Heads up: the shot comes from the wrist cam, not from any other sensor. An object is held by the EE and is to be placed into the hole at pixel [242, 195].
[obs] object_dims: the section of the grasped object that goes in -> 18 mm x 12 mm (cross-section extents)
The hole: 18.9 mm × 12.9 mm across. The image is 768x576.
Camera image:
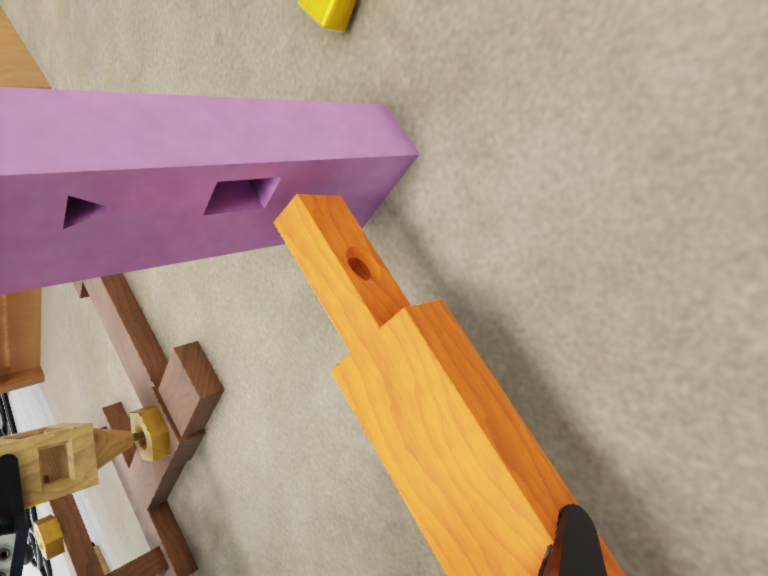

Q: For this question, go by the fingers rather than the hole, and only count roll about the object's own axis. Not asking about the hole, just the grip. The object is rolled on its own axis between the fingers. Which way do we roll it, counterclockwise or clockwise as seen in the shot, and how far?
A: Counterclockwise, 11°
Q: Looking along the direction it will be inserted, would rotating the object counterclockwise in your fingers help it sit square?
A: Yes
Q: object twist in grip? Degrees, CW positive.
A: +11°
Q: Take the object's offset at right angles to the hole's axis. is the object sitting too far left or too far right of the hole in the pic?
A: too far right
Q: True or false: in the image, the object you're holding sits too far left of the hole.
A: False
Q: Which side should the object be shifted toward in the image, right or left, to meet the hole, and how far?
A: Left, 13 mm
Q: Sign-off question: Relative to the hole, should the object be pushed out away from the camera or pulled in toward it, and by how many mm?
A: In toward the camera, 10 mm
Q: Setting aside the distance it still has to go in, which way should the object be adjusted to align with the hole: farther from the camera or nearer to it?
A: Nearer
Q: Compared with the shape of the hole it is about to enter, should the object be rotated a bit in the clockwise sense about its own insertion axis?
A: No
